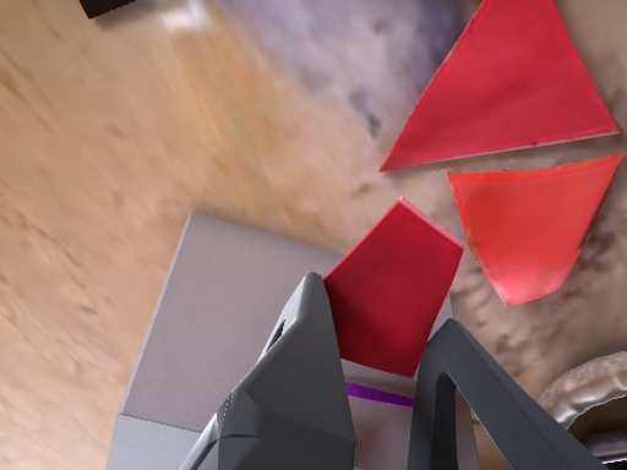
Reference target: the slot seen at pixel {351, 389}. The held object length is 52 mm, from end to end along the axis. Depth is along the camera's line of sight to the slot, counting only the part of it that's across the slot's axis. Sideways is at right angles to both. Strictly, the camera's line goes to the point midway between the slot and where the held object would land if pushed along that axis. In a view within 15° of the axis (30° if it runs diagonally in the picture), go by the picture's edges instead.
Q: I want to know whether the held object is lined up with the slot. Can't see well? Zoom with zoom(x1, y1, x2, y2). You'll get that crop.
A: zoom(140, 110, 490, 460)
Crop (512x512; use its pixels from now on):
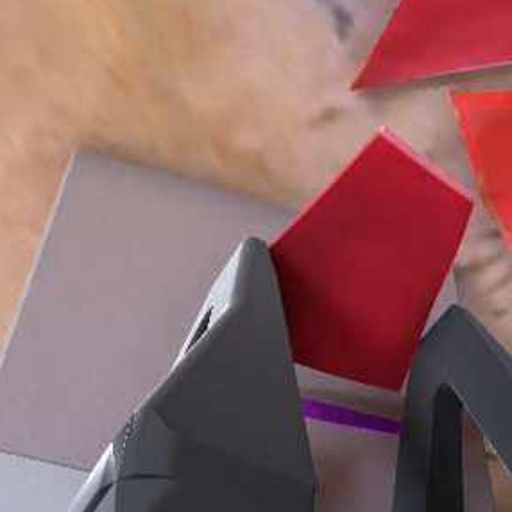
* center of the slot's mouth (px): (309, 408)
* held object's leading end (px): (297, 362)
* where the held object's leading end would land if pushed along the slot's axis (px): (273, 411)
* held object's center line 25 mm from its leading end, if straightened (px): (343, 266)
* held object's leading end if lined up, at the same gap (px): (334, 360)
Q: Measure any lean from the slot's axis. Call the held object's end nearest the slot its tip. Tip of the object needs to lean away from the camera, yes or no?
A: Yes
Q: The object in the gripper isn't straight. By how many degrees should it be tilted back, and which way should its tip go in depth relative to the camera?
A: 3°, tip away from the camera
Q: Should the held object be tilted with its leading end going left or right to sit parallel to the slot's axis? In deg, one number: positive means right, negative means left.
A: 5
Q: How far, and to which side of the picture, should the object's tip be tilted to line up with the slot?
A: 5° to the right
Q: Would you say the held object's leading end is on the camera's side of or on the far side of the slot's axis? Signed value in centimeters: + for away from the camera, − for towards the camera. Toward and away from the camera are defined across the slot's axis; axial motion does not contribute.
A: -0.53
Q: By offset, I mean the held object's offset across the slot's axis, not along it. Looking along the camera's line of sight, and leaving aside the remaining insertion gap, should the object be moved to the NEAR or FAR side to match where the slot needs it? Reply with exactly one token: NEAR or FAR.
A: FAR
